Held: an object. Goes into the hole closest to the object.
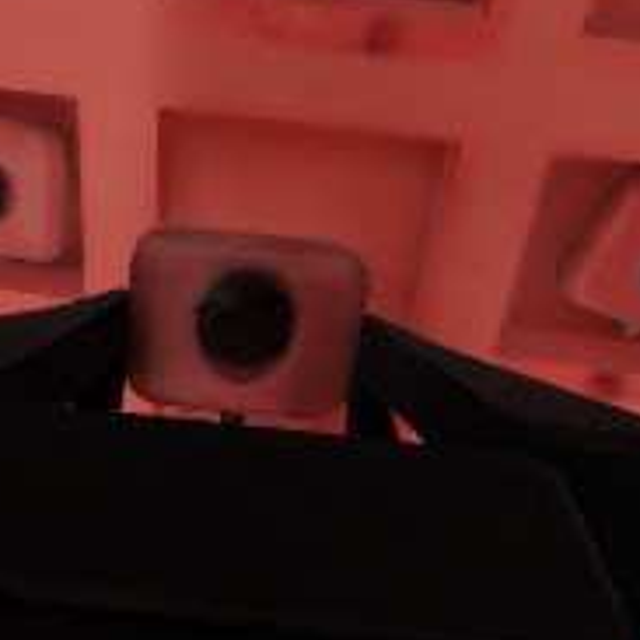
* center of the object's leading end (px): (244,315)
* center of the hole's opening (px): (295,232)
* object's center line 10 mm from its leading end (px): (242,343)
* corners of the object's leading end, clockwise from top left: (135,214), (374,241), (340,405), (127,382)
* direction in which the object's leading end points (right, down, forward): [0.05, -0.51, 0.86]
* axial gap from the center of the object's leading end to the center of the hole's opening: 35.1 mm
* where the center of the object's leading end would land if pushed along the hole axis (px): (263,231)
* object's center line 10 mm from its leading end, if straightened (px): (237,345)
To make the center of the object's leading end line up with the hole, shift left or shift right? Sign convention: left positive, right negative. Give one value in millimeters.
-6.9
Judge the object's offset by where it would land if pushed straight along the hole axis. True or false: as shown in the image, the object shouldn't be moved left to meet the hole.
True
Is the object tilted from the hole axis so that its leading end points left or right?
left
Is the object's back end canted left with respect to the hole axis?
no
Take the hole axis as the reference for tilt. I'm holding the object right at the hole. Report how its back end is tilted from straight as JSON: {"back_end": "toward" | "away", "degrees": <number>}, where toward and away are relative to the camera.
{"back_end": "toward", "degrees": 4}
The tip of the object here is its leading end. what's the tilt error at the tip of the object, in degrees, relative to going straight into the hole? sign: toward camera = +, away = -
-4°
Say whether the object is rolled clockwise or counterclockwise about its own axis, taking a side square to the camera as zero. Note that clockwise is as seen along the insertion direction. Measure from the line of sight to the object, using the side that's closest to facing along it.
clockwise
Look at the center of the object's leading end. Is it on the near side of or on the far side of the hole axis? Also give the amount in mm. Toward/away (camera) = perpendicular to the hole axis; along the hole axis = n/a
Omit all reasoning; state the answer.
far side, 1.2 mm
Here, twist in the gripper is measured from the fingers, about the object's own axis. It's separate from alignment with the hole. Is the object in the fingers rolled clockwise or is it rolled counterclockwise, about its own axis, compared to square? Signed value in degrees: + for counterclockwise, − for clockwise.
0
